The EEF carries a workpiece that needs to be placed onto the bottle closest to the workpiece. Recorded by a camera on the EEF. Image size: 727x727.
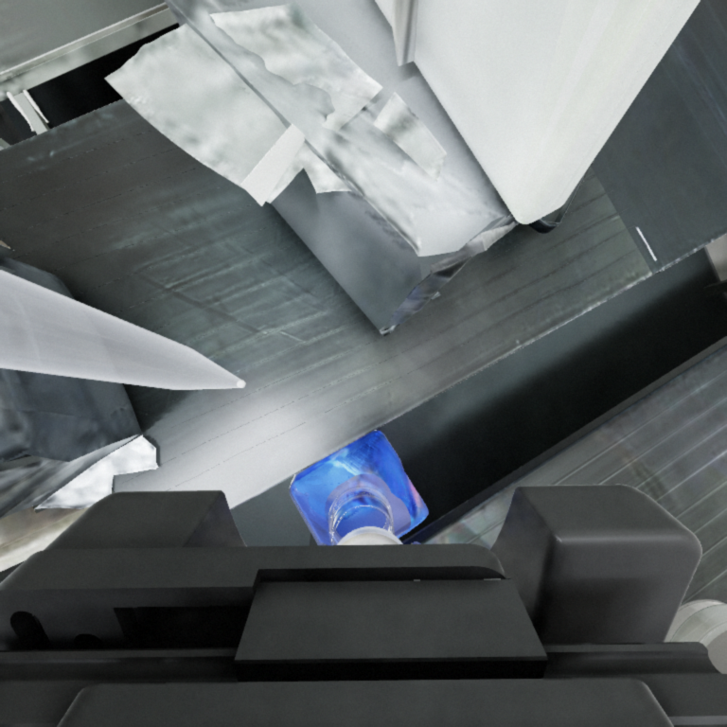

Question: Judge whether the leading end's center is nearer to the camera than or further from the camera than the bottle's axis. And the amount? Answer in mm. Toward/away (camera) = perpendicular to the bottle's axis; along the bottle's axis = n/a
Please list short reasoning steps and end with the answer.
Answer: Leading end at (370, 575), bottle at (363, 537)
Gap along the axis ≈ 15.3 mm
Pushed straight on, it lands at (366, 558)
Its miss has a component of 20.8 px further from the camera
Scale that way ≈ 2.0 px/mm
Offset = 20.8 / 2.0 = 10.4 mm
Answer: Further, 10.4 mm

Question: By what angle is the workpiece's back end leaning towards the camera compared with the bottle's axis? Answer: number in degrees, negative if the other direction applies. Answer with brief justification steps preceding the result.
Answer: Leading end at (370, 575)
10 mm back along its center line: (370, 579)
If it were straight, that would be at (373, 588)
The difference has a component of 7.9 px nearer to the camera
At about 2.38 px/mm, that's 7.9 / 2.38 = 3.3 mm
Its back end leans asin(3.3 / 10) = 19° that way, so its leading end points further from the camera
Answer: 19
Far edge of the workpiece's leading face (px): (381, 627)
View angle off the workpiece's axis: 10 degrees
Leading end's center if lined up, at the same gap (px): (366, 552)
